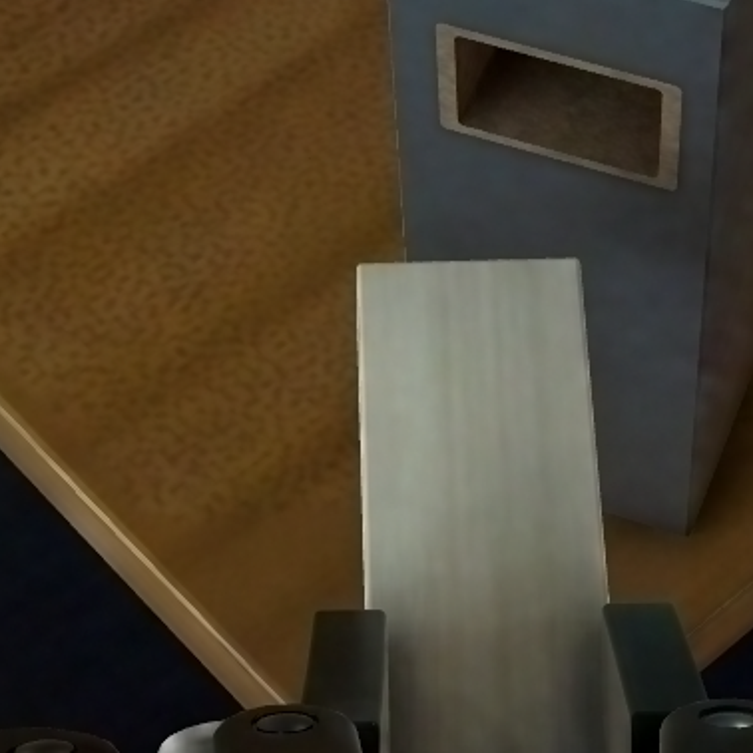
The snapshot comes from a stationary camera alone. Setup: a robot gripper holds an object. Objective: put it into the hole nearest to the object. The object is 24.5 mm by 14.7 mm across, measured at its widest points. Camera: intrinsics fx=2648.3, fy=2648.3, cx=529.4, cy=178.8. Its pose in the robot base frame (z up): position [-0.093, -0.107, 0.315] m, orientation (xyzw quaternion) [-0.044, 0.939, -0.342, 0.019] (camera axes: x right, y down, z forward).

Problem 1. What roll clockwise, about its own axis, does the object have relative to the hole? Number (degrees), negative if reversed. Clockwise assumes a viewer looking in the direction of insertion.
4
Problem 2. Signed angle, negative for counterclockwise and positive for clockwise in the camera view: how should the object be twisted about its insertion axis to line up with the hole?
-4°
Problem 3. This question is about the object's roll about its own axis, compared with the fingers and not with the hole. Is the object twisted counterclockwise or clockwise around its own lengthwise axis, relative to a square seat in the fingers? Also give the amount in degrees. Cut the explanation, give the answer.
1° clockwise
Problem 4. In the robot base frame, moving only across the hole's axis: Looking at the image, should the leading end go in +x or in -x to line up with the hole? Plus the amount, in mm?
1 mm -x
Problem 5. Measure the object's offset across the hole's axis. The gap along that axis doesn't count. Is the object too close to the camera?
No.
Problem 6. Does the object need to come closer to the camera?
Yes.
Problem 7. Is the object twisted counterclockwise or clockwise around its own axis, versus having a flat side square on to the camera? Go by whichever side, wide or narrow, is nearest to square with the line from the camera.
clockwise
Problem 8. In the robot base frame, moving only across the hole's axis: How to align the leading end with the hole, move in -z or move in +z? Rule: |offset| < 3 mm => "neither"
neither
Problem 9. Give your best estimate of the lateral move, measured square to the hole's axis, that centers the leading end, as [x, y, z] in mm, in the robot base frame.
[-0.7, 0.2, 2.3]
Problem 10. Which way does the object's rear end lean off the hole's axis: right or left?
right
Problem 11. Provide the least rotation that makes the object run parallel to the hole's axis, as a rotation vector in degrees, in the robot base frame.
[5, -1, -24]
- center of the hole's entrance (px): (557, 107)
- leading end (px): (466, 294)
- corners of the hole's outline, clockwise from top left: (454, 34), (662, 90), (658, 179), (457, 123)
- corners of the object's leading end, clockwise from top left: (356, 261), (580, 255), (572, 326), (357, 332)
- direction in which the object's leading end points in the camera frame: [-0.06, -0.82, 0.57]
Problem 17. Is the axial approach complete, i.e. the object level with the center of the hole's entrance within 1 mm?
no
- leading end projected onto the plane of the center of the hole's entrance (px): (551, 119)
